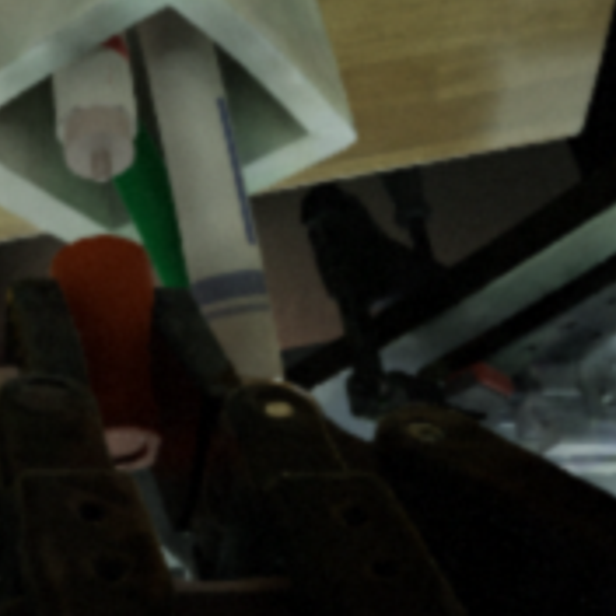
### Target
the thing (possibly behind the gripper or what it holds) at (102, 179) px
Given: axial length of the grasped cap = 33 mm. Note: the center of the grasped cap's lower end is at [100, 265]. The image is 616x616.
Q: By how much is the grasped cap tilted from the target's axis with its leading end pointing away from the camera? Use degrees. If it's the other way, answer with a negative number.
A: 7
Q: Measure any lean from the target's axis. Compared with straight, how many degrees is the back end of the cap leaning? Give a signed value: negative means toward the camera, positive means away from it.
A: -7°
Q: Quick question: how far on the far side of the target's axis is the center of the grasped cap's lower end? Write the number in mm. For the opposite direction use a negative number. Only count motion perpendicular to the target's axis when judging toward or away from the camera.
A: -3.6
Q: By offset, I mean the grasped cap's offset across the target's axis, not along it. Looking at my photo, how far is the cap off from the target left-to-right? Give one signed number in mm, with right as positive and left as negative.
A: -2.1 mm
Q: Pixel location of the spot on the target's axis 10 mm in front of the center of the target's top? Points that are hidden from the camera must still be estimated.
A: [109, 229]
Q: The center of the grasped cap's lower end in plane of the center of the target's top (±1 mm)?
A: No
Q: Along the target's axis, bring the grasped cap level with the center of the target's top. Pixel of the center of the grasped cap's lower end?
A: [88, 168]
